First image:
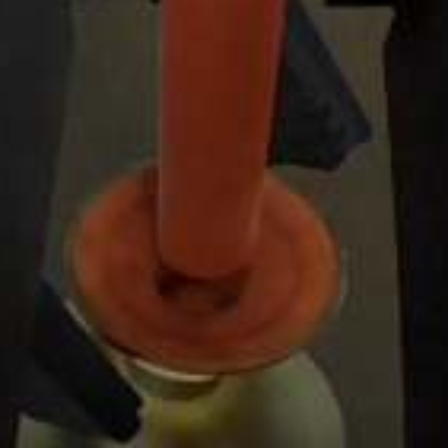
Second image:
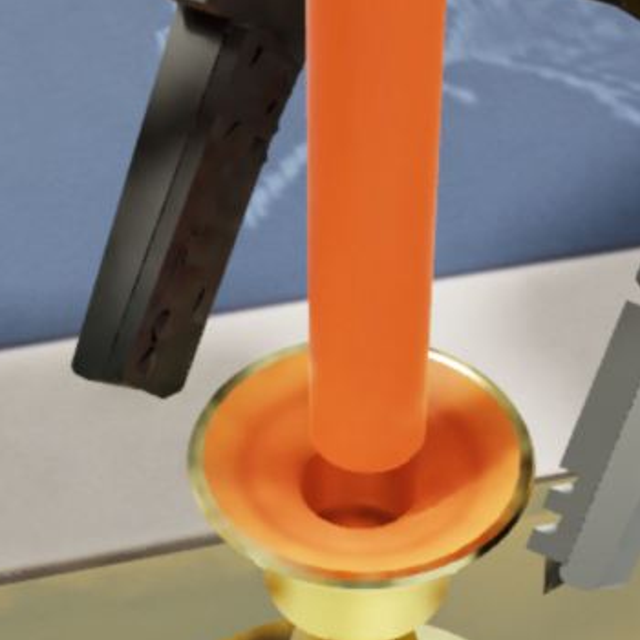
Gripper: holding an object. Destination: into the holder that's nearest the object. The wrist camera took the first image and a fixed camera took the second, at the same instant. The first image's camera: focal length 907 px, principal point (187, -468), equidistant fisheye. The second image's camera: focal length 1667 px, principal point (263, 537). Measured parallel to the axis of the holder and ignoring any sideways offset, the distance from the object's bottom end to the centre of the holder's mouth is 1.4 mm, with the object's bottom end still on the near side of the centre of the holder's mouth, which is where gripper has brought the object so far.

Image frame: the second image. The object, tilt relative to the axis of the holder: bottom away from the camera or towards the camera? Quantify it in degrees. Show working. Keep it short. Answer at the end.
Bottom at (367, 438)
30 mm back along its center line: (372, 176)
If it were straight, that would be at (375, 194)
The difference has a component of 19.6 px away from the camera
At about 6.96 px/mm, that's 19.6 / 6.96 = 2.8 mm
Its back end leans asin(2.8 / 30) = 5° that way, so its bottom points towards the camera
=> 5° towards
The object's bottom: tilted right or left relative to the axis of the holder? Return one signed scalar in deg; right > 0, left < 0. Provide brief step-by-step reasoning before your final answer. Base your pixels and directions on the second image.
Bottom at (367, 438)
30 mm back along its center line: (372, 176)
If it were straight, that would be at (375, 194)
The difference has a component of 3.9 px left
At about 11.46 px/mm, that's 3.9 / 11.46 = 0.3 mm
Its back end leans asin(0.3 / 30) = 1° that way, so its bottom points right
=> 1
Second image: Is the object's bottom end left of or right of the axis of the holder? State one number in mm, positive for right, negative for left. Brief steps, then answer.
Bottom at (367, 438), holder at (360, 450)
Gap along the axis ≈ 1.4 mm
Pushed straight in, it lands at (366, 448)
Its miss has a component of 6.1 px right
Scale that way ≈ 9.93 px/mm
Offset = 6.1 / 9.93 = 0.6 mm
=> 0.6
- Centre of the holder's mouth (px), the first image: (206, 254)
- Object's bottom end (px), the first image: (206, 244)
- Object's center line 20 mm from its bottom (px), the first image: (212, 150)
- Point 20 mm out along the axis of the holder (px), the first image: (230, 162)
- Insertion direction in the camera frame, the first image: [-0.12, 0.97, 0.21]
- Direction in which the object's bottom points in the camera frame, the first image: [-0.02, 0.98, 0.21]
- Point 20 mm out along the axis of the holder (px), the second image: (365, 297)
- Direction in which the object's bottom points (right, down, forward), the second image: [0.03, 0.73, 0.68]
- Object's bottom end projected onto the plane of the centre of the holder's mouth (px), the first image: (204, 250)
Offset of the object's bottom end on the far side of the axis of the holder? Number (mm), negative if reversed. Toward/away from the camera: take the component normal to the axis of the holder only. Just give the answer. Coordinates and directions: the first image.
0.6
